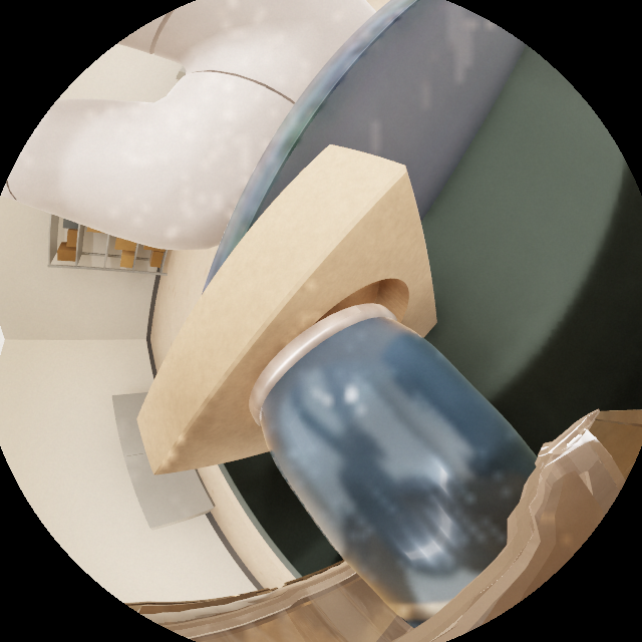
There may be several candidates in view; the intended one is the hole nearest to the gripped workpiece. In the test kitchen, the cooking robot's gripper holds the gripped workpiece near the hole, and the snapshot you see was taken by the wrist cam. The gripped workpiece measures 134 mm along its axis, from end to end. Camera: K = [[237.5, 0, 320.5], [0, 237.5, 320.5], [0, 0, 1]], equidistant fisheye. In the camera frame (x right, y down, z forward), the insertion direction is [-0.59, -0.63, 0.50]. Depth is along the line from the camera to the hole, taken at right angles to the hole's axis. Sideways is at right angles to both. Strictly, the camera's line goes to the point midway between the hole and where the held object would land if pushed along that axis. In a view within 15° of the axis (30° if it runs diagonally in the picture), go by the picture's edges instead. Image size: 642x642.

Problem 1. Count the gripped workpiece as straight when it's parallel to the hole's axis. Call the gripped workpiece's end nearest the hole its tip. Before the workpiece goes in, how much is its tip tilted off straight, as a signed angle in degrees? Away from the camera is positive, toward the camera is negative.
+4°
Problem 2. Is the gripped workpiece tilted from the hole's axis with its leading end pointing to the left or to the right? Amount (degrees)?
right, 1°
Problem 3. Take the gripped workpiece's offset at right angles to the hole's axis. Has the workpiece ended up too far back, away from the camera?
No
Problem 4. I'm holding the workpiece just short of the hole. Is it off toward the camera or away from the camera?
It's off toward the camera.
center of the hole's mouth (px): (349, 351)
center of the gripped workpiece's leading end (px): (328, 372)
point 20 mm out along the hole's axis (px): (391, 398)
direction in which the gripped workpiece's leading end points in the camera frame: [-0.55, -0.62, 0.56]
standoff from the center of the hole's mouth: 2 mm
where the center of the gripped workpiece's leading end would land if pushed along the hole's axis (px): (323, 367)
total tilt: 4°
